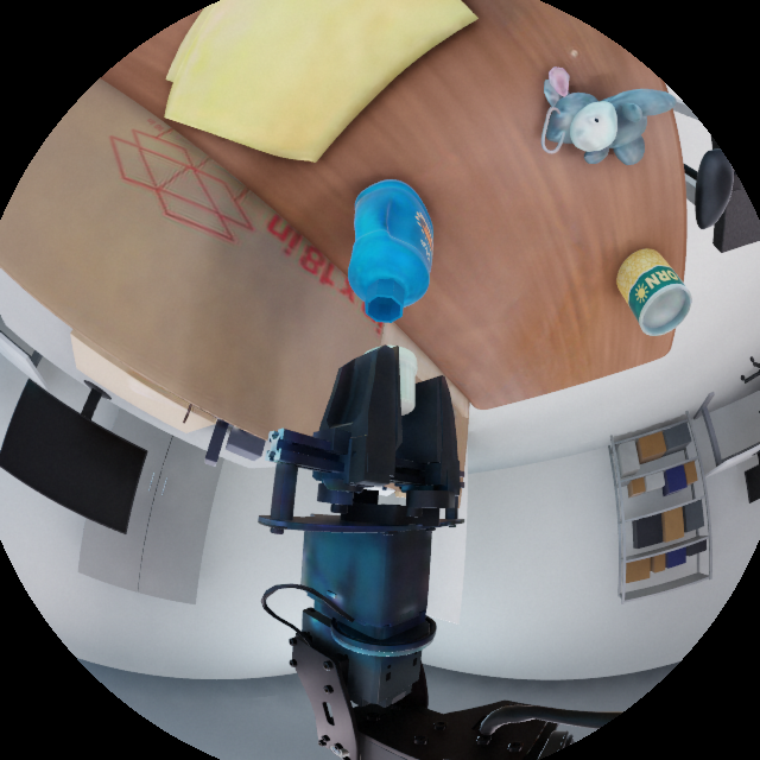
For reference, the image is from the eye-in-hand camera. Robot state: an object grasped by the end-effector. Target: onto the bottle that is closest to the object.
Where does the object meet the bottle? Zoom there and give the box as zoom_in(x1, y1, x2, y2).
zoom_in(340, 280, 460, 400)
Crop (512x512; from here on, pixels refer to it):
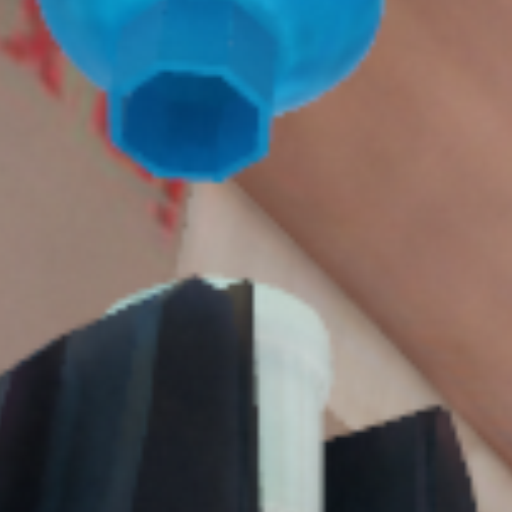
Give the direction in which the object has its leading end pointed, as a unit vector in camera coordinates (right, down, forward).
[-0.02, -0.87, 0.49]
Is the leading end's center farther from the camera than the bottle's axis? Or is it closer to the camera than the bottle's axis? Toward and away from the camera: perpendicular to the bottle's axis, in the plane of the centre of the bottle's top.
Farther
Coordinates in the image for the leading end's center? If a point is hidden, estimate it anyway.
(208, 344)
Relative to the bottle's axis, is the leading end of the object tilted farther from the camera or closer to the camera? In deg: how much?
3° closer
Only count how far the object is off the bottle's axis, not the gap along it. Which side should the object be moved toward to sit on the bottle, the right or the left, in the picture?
left
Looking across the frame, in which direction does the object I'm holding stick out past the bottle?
To the right.
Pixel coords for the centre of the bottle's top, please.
(189, 124)
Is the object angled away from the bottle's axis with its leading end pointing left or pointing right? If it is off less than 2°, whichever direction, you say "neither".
Left
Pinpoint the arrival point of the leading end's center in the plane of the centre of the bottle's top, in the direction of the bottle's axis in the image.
(228, 153)
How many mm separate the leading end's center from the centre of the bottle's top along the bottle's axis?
28.9 mm
